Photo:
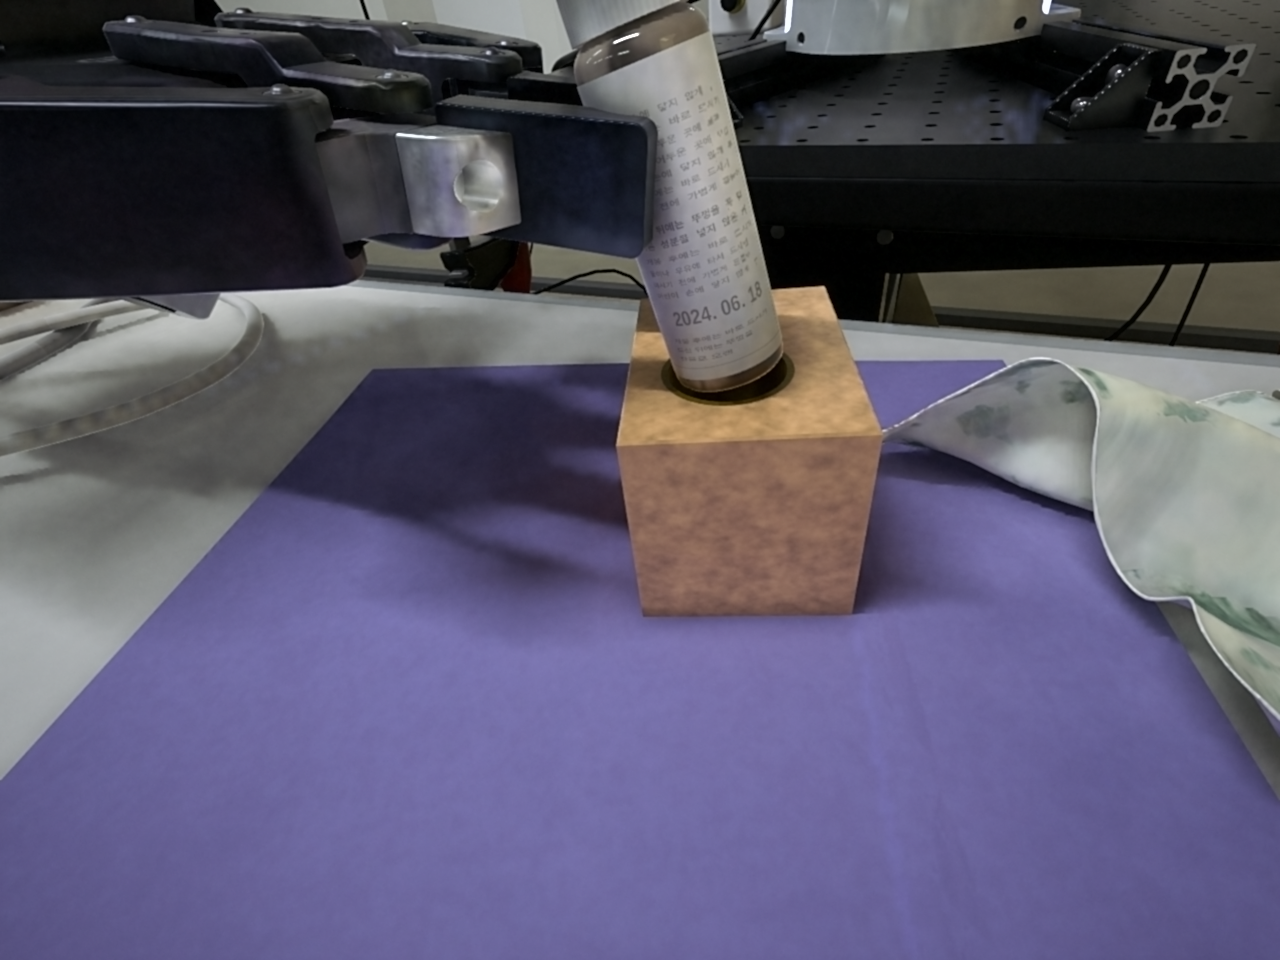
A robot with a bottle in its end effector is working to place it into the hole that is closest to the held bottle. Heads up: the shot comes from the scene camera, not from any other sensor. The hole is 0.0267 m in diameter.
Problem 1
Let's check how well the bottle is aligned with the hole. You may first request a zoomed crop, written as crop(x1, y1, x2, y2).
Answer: crop(290, 0, 980, 690)
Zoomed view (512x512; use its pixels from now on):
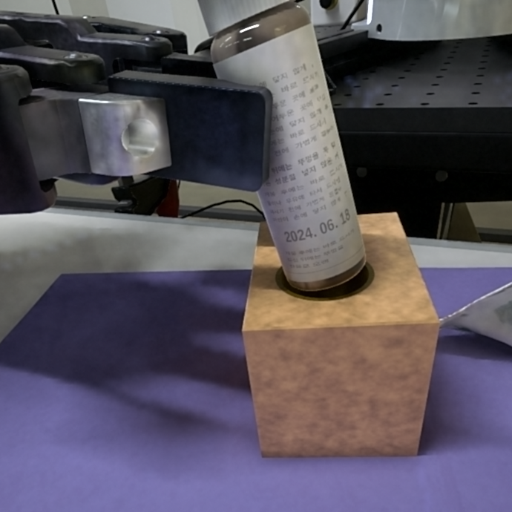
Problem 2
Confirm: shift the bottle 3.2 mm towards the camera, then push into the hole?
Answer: Not yet. That move goes the wrong way. Swing the bottle's top 14° right and 4° towards the camera, pivoting on its leading end. Shift the bottle 3.2 mm away from the camera. Then slide it straight in.
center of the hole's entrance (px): (324, 274)
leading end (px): (327, 272)
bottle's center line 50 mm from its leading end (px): (274, 87)
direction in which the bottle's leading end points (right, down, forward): [0.33, 0.78, 0.53]
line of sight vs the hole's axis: 60°
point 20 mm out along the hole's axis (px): (323, 210)
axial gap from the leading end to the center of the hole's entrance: 2.5 mm
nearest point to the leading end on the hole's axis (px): (323, 266)
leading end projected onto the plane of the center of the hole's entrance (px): (327, 279)
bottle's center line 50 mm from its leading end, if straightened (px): (325, 77)
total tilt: 14°
